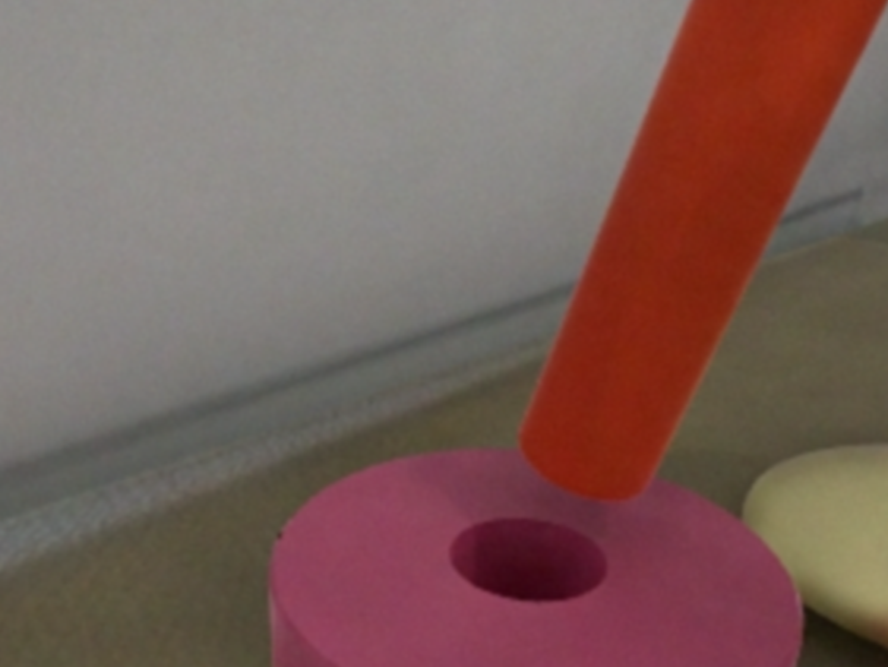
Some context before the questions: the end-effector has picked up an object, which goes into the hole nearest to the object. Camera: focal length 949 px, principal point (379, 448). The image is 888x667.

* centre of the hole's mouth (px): (527, 557)
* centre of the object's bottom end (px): (579, 464)
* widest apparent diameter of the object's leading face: 139 px
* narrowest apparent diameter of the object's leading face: 65 px
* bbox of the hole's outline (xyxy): [449, 518, 607, 602]
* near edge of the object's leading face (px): (575, 500)
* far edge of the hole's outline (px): (533, 519)
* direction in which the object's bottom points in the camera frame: [-0.25, 0.81, 0.53]
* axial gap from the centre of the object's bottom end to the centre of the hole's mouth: 6.9 mm
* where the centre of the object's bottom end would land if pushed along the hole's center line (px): (571, 529)
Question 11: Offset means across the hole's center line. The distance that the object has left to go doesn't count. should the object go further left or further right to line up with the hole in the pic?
further left
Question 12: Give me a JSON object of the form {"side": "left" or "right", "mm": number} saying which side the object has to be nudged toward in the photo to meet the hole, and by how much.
{"side": "left", "mm": 3.7}
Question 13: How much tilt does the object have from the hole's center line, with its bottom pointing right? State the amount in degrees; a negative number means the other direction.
-15
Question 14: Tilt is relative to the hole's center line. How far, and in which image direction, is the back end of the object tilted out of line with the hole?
15° to the right
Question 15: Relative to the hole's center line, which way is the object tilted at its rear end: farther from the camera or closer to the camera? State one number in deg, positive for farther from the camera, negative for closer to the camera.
-4
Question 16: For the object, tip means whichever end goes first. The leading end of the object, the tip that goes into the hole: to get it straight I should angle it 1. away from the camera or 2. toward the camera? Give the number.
2
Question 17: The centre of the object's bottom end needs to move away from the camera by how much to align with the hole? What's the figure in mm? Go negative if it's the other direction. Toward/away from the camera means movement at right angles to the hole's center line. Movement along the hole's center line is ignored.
-5.9
